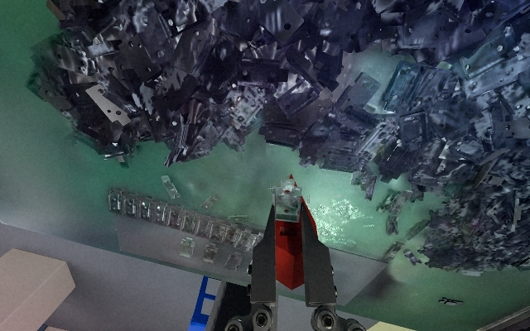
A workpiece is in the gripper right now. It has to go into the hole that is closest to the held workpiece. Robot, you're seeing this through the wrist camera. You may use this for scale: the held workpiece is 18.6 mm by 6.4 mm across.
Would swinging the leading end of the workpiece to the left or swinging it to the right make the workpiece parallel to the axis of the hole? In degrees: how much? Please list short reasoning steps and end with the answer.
Leading end at (286, 217)
30 mm back along its center line: (287, 190)
If it were straight, that would be at (287, 185)
The difference has a component of 0.0 px to the left
At about 1.53 px/mm, that's 0.0 / 1.53 = 0.0 mm
Its tail end leans asin(0.0 / 30) = 0° that way
Answer: 0°

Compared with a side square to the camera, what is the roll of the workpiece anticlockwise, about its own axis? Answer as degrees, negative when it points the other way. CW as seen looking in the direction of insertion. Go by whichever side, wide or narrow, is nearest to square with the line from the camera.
-4

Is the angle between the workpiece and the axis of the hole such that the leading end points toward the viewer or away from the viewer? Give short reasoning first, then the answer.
Leading end at (286, 217)
30 mm back along its center line: (287, 190)
If it were straight, that would be at (287, 185)
The difference has a component of 4.8 px toward the viewer
At about 0.92 px/mm, that's 4.8 / 0.92 = 5.2 mm
Its tail end leans asin(5.2 / 30) = 10° that way, so its leading end points away from the viewer
Answer: away

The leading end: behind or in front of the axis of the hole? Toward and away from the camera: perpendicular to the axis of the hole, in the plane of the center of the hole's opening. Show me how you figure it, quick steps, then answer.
Leading end at (286, 217), hole at (293, 231)
Gap along the axis ≈ 8.9 mm
Pushed straight in, it lands at (286, 226)
Its miss has a component of 5.1 px away from the viewer
Scale that way ≈ 1.03 px/mm
Offset = 5.1 / 1.03 = 5.0 mm
Answer: behind

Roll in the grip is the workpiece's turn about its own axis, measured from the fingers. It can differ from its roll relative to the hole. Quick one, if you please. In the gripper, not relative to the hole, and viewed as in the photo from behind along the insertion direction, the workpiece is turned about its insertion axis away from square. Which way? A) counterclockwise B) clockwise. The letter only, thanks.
B

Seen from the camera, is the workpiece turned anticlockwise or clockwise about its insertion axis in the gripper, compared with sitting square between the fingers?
Clockwise

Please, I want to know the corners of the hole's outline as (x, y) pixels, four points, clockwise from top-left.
(279, 227), (306, 228), (307, 236), (279, 235)

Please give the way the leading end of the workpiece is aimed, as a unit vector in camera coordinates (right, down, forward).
[0.05, 0.76, 0.65]

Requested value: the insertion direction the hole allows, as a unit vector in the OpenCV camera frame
[0.03, 0.86, 0.51]

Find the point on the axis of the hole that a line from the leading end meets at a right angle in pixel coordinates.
(293, 223)
